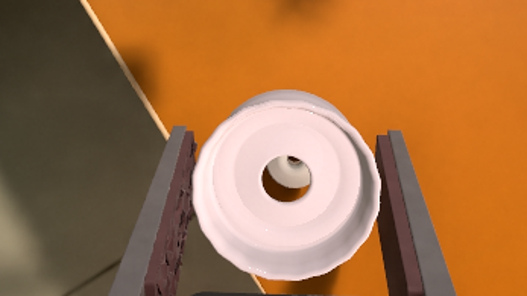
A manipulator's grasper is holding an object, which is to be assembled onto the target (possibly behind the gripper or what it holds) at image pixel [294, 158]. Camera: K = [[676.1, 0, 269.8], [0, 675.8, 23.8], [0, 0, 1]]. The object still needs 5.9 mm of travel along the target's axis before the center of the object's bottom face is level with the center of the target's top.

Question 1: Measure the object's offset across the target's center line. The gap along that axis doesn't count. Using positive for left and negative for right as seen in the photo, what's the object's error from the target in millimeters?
+2.3 mm

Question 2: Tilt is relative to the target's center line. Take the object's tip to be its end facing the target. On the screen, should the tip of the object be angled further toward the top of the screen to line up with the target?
No

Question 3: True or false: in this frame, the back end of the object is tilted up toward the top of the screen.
False
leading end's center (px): [286, 161]
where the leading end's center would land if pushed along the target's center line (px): [286, 158]
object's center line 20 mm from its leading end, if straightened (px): [285, 170]
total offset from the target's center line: 2.3 mm
